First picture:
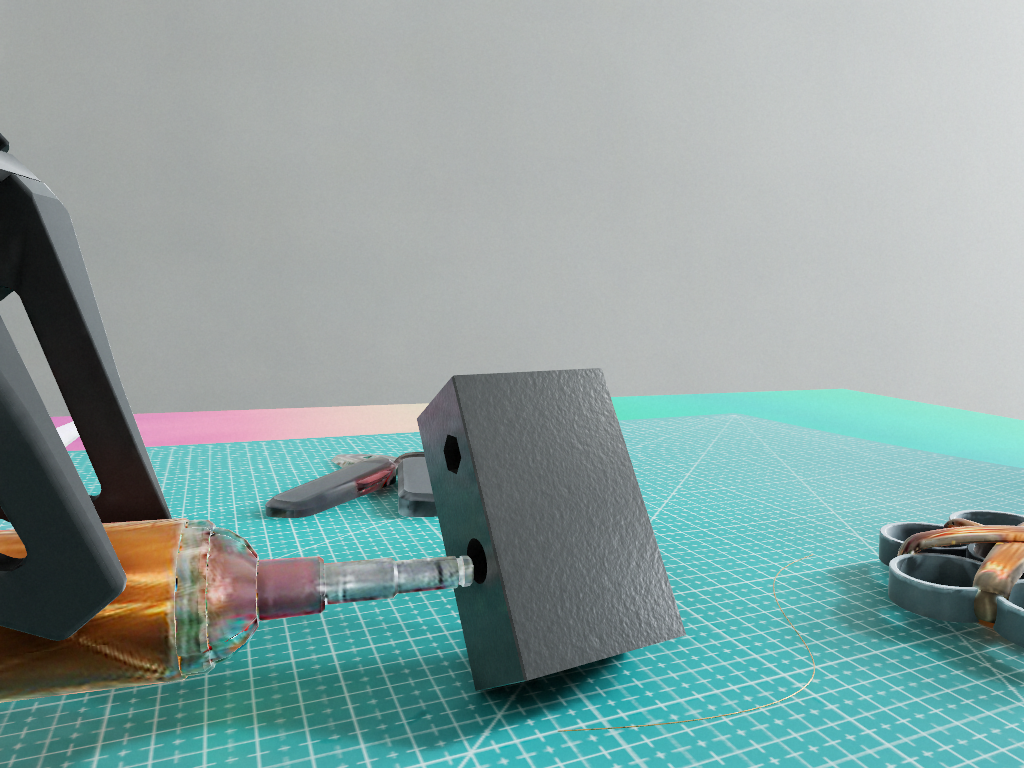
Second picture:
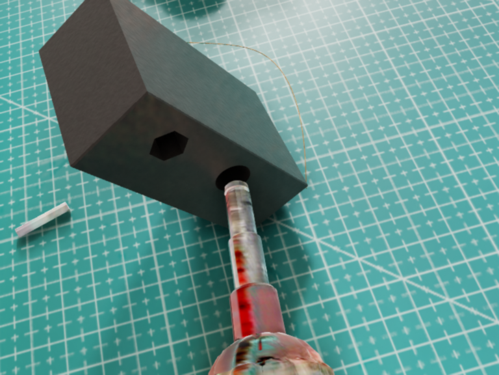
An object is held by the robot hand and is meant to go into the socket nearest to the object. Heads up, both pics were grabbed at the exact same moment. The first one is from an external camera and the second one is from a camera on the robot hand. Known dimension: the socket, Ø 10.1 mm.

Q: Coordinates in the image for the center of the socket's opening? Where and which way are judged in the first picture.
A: (476, 561)
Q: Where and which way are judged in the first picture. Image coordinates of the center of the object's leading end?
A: (471, 570)
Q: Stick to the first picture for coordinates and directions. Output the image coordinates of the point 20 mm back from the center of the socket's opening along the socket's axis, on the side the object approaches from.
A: (392, 576)
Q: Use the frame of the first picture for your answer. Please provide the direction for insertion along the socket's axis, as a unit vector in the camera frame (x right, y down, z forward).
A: [0.87, -0.05, 0.49]
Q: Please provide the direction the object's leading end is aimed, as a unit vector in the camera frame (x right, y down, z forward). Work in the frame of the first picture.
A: [0.96, -0.02, 0.27]
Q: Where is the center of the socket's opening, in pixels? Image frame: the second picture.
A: (232, 178)
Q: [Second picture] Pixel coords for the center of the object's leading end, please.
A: (235, 185)
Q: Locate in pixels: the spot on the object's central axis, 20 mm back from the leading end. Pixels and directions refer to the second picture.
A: (245, 249)
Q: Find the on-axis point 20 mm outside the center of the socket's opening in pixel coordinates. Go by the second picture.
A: (260, 236)
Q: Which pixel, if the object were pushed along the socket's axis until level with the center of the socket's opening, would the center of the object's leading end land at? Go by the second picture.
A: (234, 182)
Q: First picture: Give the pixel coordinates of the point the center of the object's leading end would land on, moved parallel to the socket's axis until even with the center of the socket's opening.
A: (476, 569)
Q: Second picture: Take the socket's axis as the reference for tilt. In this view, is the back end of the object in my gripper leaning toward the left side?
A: Yes
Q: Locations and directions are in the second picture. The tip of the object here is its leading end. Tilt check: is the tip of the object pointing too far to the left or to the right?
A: right
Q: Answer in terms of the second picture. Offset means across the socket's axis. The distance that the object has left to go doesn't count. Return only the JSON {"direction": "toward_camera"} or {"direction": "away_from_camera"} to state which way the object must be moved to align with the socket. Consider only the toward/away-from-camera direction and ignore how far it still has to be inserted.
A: {"direction": "toward_camera"}
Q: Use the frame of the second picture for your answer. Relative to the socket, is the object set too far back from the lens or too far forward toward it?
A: Too far back from the lens, 1.9 mm.
